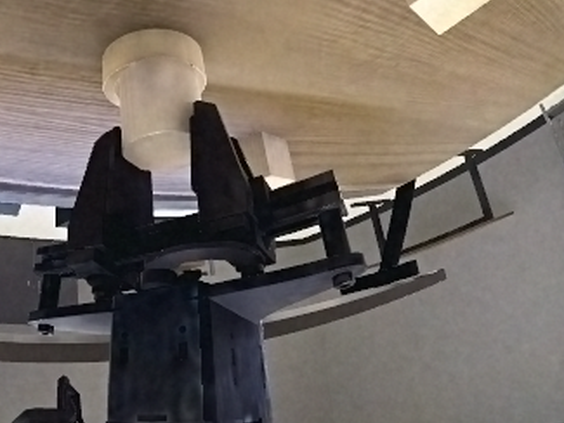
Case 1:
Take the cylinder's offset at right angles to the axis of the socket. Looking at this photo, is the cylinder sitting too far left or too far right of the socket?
It's sitting too far right.

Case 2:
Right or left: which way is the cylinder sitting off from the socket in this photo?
right

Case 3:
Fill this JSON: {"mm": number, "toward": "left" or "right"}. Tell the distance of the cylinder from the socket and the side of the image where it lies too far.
{"mm": 1.6, "toward": "right"}

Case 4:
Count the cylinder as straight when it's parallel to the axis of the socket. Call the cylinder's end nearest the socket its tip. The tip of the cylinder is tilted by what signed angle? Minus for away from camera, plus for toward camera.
-6°

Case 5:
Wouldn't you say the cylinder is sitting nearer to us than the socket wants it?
Yes

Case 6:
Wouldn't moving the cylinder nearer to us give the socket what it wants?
No
